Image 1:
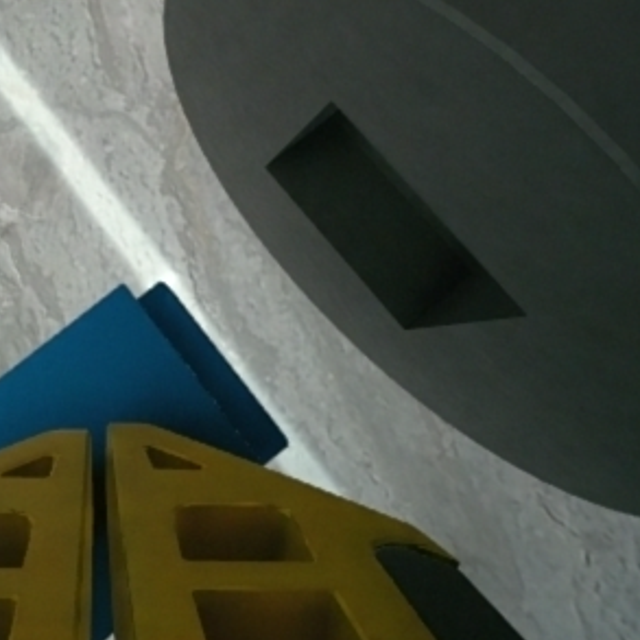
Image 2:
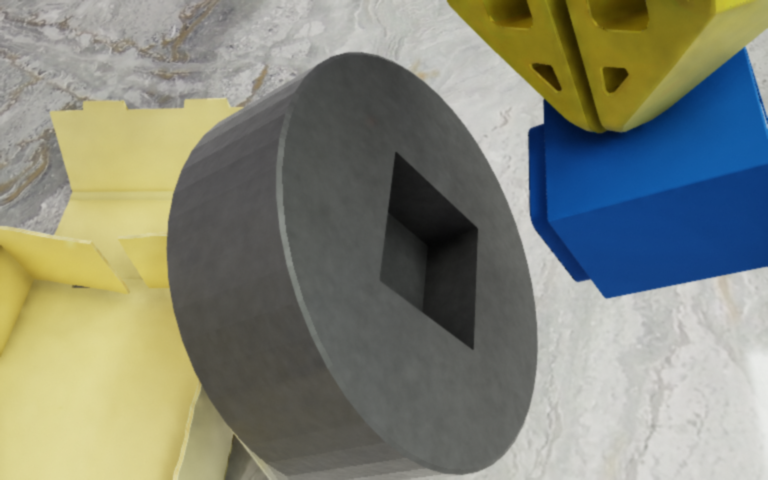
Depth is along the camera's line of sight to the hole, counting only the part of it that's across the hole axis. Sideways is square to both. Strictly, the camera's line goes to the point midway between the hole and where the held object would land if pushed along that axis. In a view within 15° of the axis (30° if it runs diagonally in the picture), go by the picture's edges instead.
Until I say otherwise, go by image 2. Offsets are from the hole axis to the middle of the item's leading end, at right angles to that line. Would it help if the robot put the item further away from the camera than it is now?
Yes

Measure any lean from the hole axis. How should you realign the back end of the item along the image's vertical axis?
Tilt it up

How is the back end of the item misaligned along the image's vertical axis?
Tilted down

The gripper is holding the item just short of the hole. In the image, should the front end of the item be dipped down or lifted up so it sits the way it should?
down

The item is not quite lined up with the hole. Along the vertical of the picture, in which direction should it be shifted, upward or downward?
Downward

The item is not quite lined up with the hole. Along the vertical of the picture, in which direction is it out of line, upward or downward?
Upward

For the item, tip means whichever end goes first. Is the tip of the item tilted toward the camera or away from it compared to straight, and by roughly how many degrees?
Toward the camera, 4°

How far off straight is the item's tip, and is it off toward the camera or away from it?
4°, toward the camera
